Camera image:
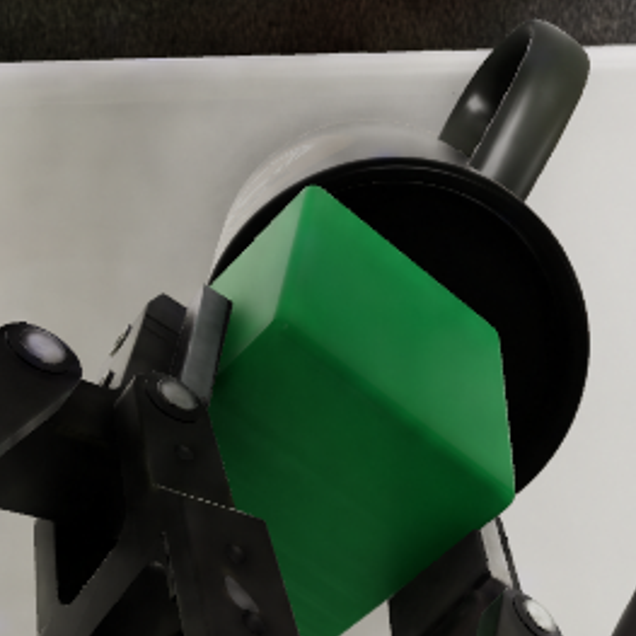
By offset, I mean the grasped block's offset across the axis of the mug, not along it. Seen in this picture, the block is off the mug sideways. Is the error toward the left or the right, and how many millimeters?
Toward the left, 13 mm
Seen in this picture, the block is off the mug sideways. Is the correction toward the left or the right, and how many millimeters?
Toward the right, 13 mm
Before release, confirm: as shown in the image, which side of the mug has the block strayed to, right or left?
Left
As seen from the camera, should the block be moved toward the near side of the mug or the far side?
far
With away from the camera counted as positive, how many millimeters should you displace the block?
12 mm
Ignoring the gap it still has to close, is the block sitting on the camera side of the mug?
Yes
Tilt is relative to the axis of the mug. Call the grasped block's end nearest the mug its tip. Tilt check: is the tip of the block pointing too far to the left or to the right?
right
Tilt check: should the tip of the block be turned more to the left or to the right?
left
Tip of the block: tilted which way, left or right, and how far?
10° to the right
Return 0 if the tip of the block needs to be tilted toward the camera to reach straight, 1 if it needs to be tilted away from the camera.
1
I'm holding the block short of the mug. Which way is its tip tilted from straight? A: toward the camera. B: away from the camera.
A
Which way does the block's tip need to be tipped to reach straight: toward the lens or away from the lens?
Away from the lens, by 16°.
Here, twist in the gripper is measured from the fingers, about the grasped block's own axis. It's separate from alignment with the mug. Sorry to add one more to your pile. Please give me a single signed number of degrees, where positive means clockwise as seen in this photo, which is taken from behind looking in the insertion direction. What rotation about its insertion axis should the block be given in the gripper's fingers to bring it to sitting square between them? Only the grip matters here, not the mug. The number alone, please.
-5
